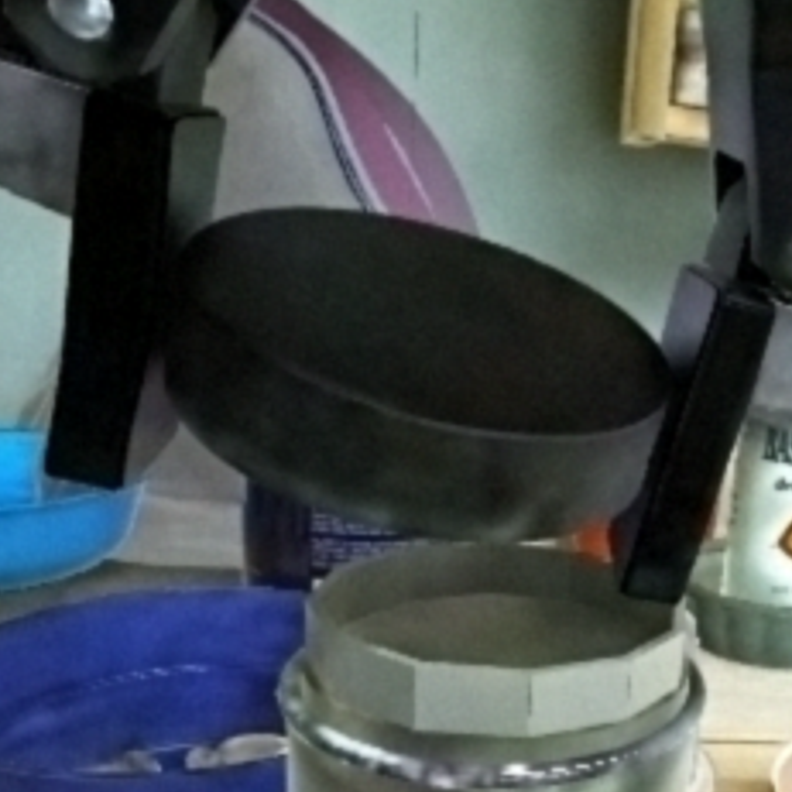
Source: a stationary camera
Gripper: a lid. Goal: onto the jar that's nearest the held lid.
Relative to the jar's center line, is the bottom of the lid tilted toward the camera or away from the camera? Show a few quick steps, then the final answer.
If it were straight, the lid would be seen about 78° from end-on
It's seen about 62° from end-on
Its top leans 78 - 62 = 16° toward the camera, so its bottom points away from the camera
Answer: away
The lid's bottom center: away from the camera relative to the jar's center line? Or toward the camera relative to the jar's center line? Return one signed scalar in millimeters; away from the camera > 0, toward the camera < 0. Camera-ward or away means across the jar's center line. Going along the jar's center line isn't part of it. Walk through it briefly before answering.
Bottom at x=424, y=410, jar at x=507, y=597
Gap along the axis ≈ 22.2 mm
Pushed straight on, it lands at x=419, y=598
Its miss has a component of 2.6 px toward the camera
Scale that way ≈ 3.0 px/mm
Offset = 2.6 / 3.0 = 0.9 mm
Answer: -0.9
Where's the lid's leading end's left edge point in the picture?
x=169, y=353
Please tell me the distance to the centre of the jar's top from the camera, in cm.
13.9 cm
